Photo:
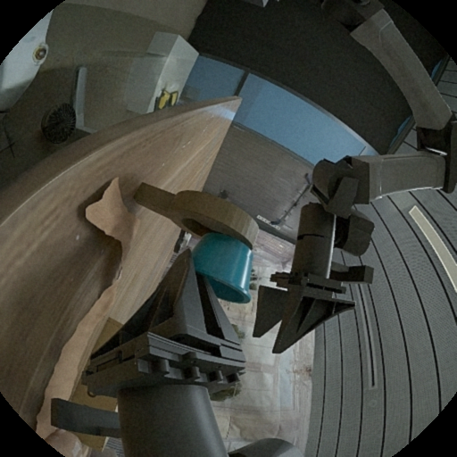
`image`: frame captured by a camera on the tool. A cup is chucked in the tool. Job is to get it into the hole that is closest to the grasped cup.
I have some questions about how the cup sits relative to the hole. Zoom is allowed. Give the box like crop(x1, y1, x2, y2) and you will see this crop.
crop(180, 140, 350, 310)
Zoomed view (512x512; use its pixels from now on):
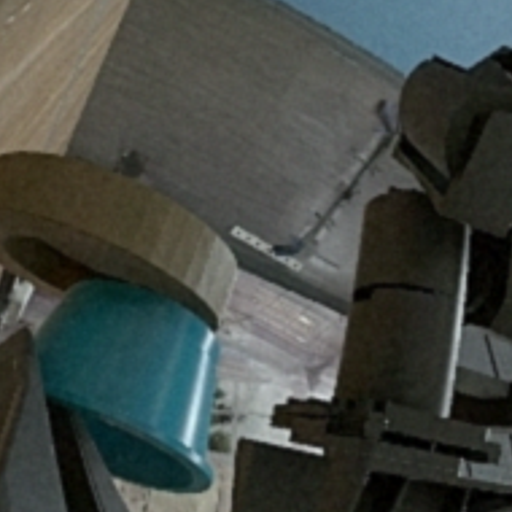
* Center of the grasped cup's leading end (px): (140, 329)
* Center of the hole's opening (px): (85, 281)
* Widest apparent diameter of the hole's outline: 182 px
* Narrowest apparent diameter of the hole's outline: 45 px
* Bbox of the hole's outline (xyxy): [2, 235, 170, 319]
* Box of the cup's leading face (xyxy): [64, 279, 220, 370]
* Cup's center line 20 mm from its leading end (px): (118, 382)
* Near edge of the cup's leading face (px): (161, 294)
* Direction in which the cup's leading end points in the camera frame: [0.34, -0.79, 0.51]
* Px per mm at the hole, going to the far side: 0.7
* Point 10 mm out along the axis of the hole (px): (73, 307)
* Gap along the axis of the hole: 8.2 mm
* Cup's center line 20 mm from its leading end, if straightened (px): (117, 385)
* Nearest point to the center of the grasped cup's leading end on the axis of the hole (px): (75, 302)
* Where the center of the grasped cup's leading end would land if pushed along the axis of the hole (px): (149, 306)

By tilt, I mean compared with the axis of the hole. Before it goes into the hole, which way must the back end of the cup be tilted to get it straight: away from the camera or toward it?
The back end must be tilted 13.1° away from the camera.

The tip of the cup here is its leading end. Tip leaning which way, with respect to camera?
Away from the camera.

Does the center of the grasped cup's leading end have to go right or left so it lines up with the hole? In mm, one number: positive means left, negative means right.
+23.1
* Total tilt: 13.2 degrees
